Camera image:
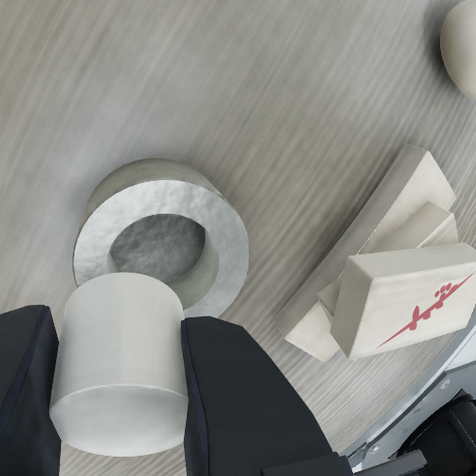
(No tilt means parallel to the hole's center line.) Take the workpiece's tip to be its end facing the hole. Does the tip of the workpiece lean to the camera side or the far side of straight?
It leans to the camera side, by 9°.
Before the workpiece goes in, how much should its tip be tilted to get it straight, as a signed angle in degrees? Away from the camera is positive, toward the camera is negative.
+9°
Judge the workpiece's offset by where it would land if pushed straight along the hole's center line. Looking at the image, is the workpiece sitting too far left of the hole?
Yes
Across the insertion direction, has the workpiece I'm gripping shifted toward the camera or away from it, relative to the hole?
It has shifted away from the camera.
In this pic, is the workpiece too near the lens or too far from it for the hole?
Too far
